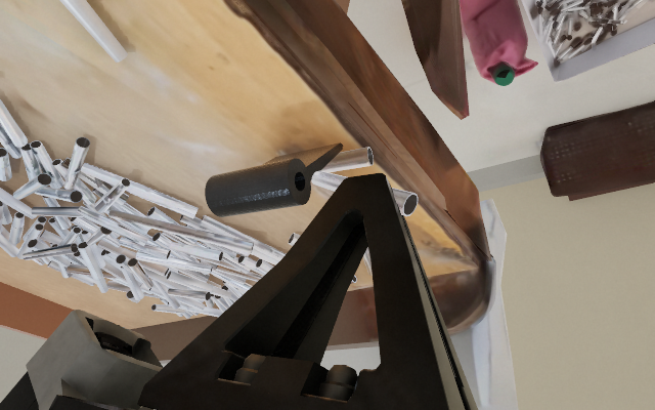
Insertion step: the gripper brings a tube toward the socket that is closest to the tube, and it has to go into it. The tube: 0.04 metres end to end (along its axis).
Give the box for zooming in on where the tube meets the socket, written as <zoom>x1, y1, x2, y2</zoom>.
<zoom>260, 130, 370, 240</zoom>
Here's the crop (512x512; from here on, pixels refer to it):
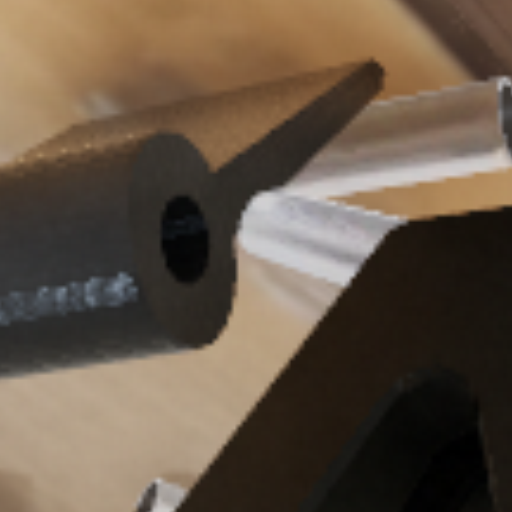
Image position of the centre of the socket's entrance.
[185, 239]
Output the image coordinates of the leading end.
[266, 222]
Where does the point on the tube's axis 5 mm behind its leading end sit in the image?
[311, 235]
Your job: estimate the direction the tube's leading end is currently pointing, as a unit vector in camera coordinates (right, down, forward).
[-0.71, -0.25, 0.65]
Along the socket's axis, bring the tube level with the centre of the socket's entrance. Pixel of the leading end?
[182, 237]
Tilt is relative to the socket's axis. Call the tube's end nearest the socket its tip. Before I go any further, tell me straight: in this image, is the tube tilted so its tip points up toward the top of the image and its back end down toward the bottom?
Yes
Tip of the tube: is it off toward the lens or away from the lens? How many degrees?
Away from the lens, 21°
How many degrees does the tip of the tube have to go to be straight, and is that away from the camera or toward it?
21°, toward the camera
